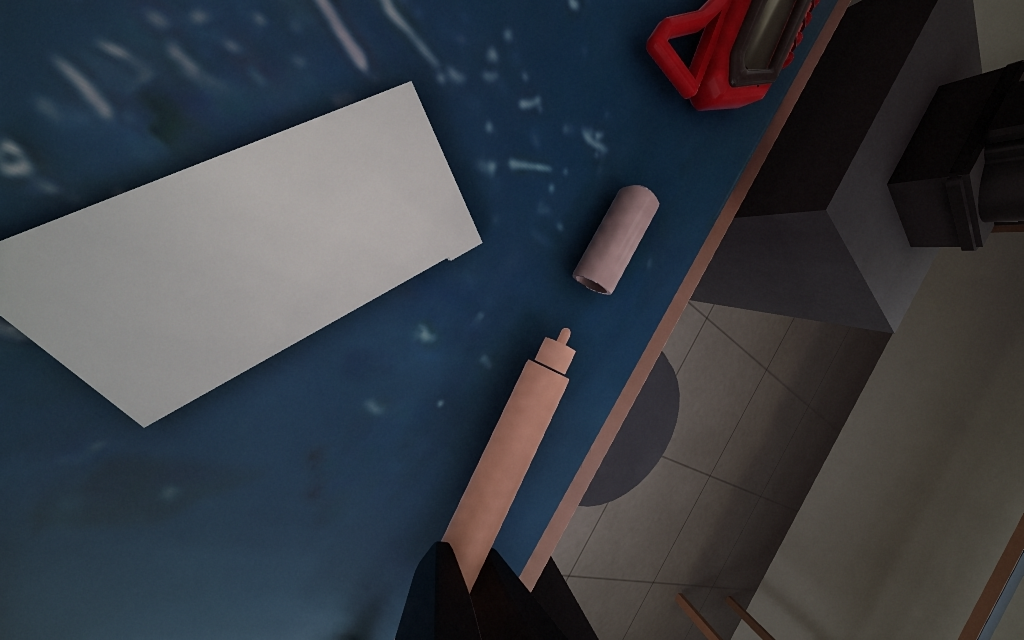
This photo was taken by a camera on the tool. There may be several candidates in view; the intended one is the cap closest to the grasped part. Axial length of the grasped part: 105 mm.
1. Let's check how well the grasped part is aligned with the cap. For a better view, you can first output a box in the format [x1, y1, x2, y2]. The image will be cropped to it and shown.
[480, 210, 680, 410]
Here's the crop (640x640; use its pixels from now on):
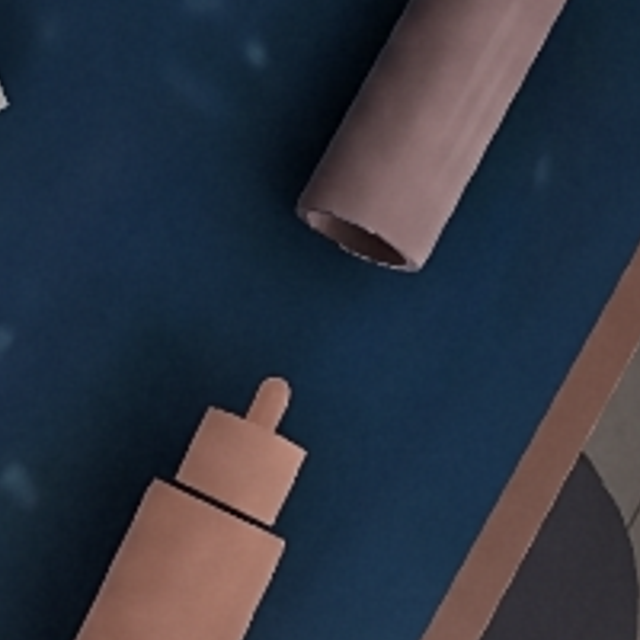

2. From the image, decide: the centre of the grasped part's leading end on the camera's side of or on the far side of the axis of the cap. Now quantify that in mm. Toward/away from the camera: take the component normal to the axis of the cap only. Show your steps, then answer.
Leading end at [280, 379], cap at [356, 239]
Gap along the axis ≈ 14.5 mm
Pushed straight in, it lands at [362, 230]
Its miss has a component of 11.3 px towards the camera
Scale that way ≈ 2.72 px/mm
Offset = 11.3 / 2.72 = 4.2 mm
=> 4.2 mm to the camera's side

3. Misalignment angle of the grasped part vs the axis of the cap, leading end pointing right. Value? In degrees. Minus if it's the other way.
-3
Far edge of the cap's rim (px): [350, 250]
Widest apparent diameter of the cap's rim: 108 px
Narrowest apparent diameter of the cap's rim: 25 px
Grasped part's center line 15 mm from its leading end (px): [204, 540]
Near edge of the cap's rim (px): [362, 227]
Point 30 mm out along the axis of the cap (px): [194, 534]
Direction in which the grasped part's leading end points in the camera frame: [0.44, -0.89, 0.09]
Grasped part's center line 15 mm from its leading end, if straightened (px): [195, 534]
